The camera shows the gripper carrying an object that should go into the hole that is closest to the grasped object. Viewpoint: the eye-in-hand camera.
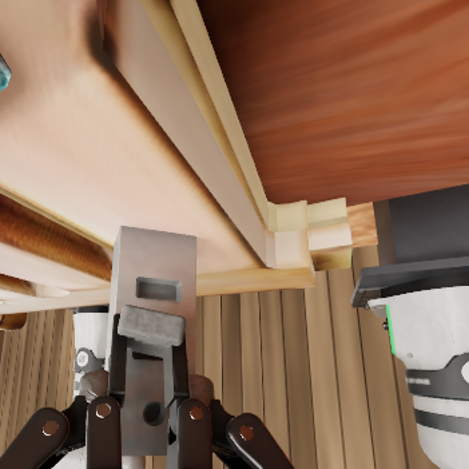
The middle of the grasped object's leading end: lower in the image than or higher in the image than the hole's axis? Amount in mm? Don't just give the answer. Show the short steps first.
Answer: Leading end at [143, 343], hole at [157, 348]
Gap along the axis ≈ 10.0 mm
Pushed straight in, it lands at [139, 344]
Its miss has a component of 4.7 px toward the top of the picture
Scale that way ≈ 1.73 px/mm
Offset = 4.7 / 1.73 = 2.7 mm
Final answer: Higher, 2.7 mm

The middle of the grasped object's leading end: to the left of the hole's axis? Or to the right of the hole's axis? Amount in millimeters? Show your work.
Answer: Leading end at [143, 343], hole at [157, 348]
Gap along the axis ≈ 10.0 mm
Pushed straight in, it lands at [139, 344]
Its miss has a component of 17.2 px to the left
Scale that way ≈ 1.66 px/mm
Offset = 17.2 / 1.66 = 10.4 mm
Final answer: Left, 10.4 mm

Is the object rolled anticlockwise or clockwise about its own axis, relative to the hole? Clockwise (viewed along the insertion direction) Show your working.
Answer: Across its leading end, its midline runs from [119, 337] to [167, 348]
Matched to the hole, that would run from [119, 342] to [168, 344]
So it's rolled about 10° clockwise
Final answer: Clockwise

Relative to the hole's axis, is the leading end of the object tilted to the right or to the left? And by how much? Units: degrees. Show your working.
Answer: Leading end at [143, 343]
30 mm back along its center line: [150, 329]
If it were straight, that would be at [158, 339]
The difference has a component of 8.2 px to the left
At about 2.14 px/mm, that's 8.2 / 2.14 = 3.8 mm
Its back end leans asin(3.8 / 30) = 7° that way, so its leading end points to the right
Final answer: Right, 7°

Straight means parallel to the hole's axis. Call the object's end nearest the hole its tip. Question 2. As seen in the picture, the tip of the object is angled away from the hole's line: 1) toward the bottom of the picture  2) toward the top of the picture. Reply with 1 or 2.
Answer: 1
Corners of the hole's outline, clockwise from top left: [133, 335], [181, 339], [180, 361], [131, 359]
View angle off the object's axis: 13°
